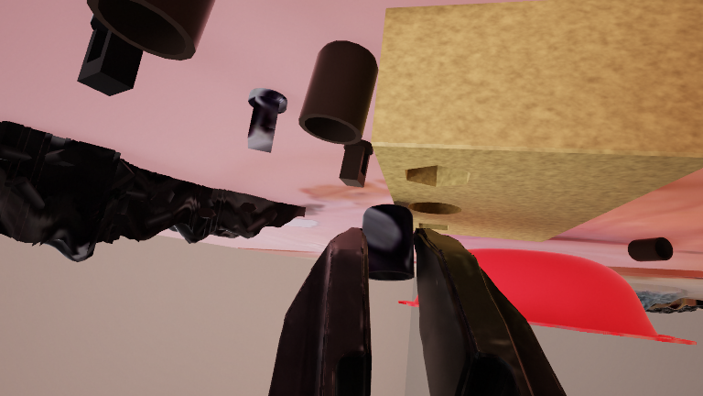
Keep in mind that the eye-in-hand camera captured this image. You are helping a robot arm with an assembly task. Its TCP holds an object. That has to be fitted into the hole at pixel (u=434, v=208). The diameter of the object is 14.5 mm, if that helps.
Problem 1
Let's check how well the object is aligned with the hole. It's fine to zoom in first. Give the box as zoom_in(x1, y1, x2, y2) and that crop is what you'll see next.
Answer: zoom_in(240, 150, 480, 390)
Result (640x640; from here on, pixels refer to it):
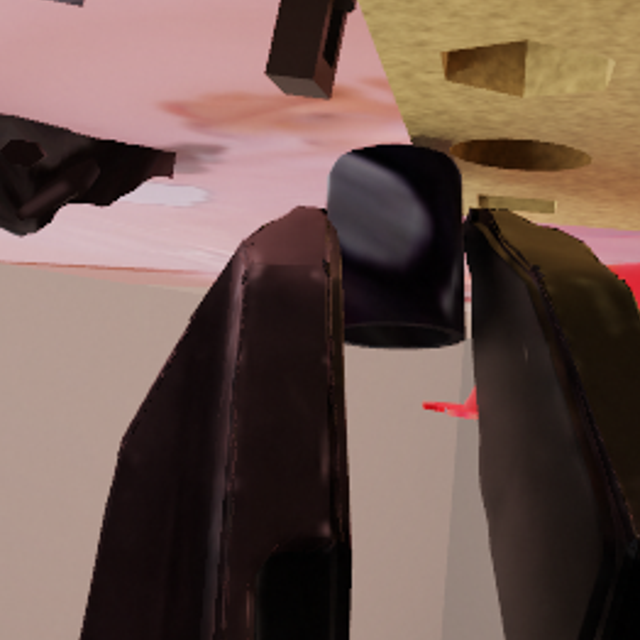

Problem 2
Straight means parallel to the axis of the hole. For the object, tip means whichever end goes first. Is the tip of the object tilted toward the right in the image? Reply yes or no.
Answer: no

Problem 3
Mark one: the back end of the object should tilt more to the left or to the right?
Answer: left

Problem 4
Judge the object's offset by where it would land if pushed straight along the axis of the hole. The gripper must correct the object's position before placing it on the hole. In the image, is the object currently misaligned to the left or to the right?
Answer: To the left

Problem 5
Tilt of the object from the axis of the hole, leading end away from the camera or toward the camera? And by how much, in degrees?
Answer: Away, 9 degrees

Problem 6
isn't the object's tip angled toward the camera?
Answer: no
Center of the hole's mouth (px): x=519, y=155
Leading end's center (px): x=394, y=154
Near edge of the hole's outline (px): x=525, y=139
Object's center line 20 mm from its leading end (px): x=393, y=336
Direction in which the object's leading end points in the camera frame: [0.04, -0.92, 0.38]
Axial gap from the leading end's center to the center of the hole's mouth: 1 mm
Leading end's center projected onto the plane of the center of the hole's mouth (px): x=395, y=142
